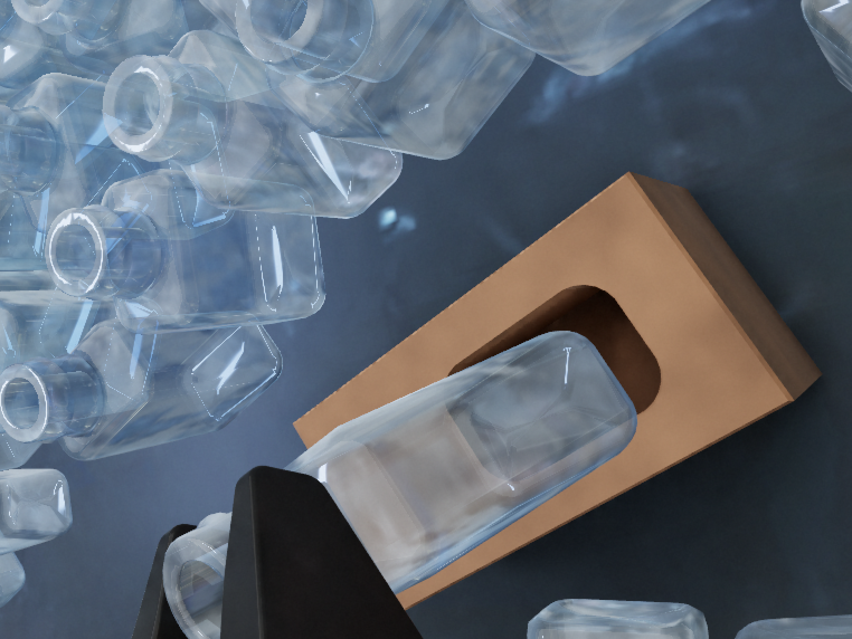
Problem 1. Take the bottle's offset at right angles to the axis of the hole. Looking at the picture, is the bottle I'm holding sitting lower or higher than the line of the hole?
lower
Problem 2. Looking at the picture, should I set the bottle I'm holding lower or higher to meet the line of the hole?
higher
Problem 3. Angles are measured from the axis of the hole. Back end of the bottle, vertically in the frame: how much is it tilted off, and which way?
5.2°, down
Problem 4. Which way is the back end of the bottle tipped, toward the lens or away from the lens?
Away from the lens
